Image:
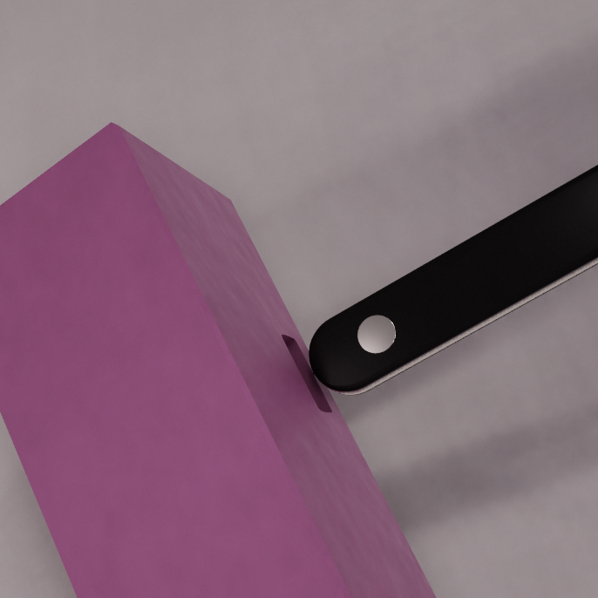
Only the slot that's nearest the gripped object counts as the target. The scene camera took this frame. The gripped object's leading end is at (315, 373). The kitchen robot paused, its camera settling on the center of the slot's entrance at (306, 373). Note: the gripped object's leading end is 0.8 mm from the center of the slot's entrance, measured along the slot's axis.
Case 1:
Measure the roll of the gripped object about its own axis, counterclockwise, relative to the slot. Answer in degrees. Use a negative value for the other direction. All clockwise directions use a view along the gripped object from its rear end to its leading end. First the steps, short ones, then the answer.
Across its leading end, its midline runs from (305, 352) to (326, 395)
Matched to the slot, that would run from (304, 352) to (326, 395)
So it's rolled about 2° clockwise
Answer: -2
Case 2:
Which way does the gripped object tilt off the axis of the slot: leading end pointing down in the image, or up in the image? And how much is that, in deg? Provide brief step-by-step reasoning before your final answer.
Leading end at (315, 373)
30 mm back along its center line: (476, 283)
If it were straight, that would be at (473, 279)
The difference has a component of 5.0 px down in the image
At about 6.27 px/mm, that's 5.0 / 6.27 = 0.8 mm
Its rear end leans asin(0.8 / 30) = 2° that way, so its leading end points up in the image
Answer: up, 2°
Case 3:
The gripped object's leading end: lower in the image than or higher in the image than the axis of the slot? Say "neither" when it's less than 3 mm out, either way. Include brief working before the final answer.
Leading end at (315, 373), slot at (306, 373)
Gap along the axis ≈ 0.8 mm
Pushed straight in, it lands at (311, 376)
Its miss has a component of 4.7 px down in the image
Scale that way ≈ 5.97 px/mm
Offset = 4.7 / 5.97 = 0.8 mm
Answer: neither
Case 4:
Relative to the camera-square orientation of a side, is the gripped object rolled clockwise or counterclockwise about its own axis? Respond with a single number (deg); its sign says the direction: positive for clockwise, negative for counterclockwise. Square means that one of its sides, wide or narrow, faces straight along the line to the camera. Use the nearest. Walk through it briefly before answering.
Across its leading end, its midline runs from (305, 352) to (326, 395)
Square to the camera, that would run from (303, 352) to (327, 395)
So it's rolled about 16° clockwise
Answer: 16
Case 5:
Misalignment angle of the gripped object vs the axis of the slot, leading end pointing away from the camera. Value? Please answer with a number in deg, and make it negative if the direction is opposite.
-3
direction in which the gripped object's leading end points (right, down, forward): [-0.85, 0.48, 0.23]
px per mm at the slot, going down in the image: 6.0
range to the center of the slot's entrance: 15.0 cm
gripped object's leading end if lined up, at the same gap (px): (311, 371)
